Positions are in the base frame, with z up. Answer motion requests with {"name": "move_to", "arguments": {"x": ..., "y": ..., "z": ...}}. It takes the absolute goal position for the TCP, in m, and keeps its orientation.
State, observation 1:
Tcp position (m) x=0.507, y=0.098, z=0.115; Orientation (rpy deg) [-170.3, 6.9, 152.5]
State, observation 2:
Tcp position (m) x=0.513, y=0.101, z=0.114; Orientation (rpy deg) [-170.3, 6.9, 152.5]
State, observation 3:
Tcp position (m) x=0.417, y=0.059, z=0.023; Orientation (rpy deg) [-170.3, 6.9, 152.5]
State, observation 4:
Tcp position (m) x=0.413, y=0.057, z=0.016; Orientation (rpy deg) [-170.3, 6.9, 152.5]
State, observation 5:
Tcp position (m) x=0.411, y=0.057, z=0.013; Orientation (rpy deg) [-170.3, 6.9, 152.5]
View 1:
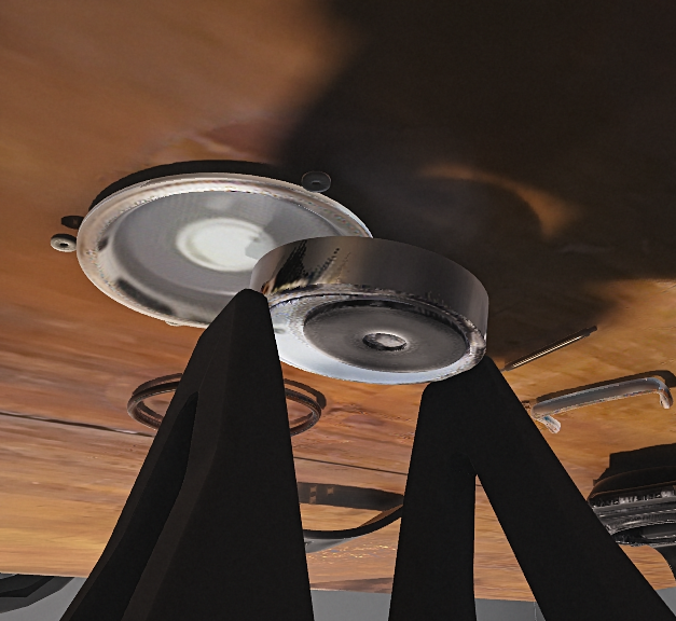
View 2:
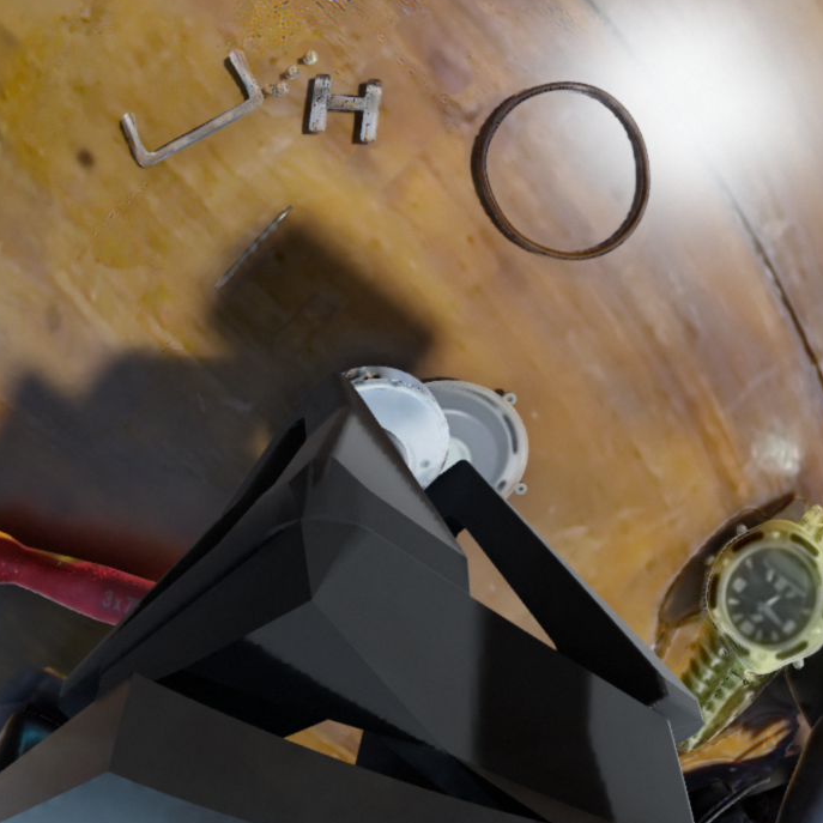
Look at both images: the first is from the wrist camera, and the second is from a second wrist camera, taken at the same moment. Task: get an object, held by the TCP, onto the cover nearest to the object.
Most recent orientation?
[-170.3, 6.9, 152.5]

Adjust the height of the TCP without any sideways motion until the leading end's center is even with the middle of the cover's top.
{"name": "move_to", "arguments": {"x": 0.411, "y": 0.057, "z": 0.009}}

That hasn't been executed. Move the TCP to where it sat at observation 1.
{"name": "move_to", "arguments": {"x": 0.507, "y": 0.098, "z": 0.115}}

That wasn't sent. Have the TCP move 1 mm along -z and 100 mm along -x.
{"name": "move_to", "arguments": {"x": 0.311, "y": 0.057, "z": 0.012}}
